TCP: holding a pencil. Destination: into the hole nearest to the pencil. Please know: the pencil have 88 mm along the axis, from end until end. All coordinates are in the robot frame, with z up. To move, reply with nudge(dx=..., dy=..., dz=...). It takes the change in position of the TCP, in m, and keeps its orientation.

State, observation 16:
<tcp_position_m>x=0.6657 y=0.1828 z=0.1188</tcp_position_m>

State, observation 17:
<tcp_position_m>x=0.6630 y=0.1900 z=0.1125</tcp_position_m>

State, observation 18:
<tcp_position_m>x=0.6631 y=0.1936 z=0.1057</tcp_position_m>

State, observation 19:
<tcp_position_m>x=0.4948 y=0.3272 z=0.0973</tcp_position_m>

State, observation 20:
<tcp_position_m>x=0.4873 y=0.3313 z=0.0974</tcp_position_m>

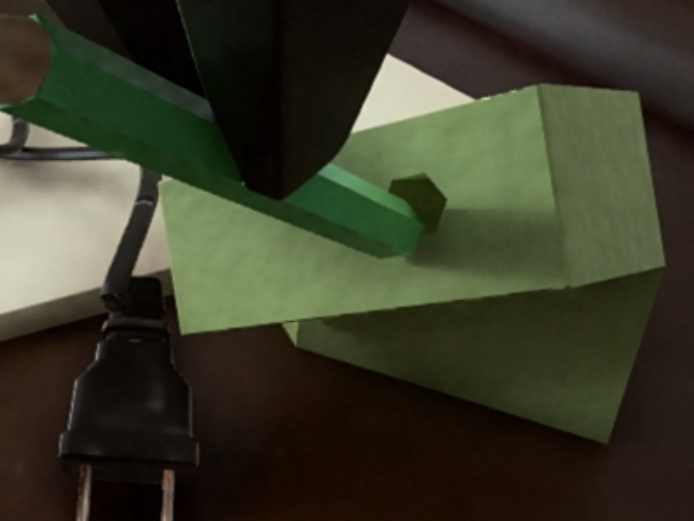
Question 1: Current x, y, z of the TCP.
x=0.4873 y=0.3313 z=0.0974
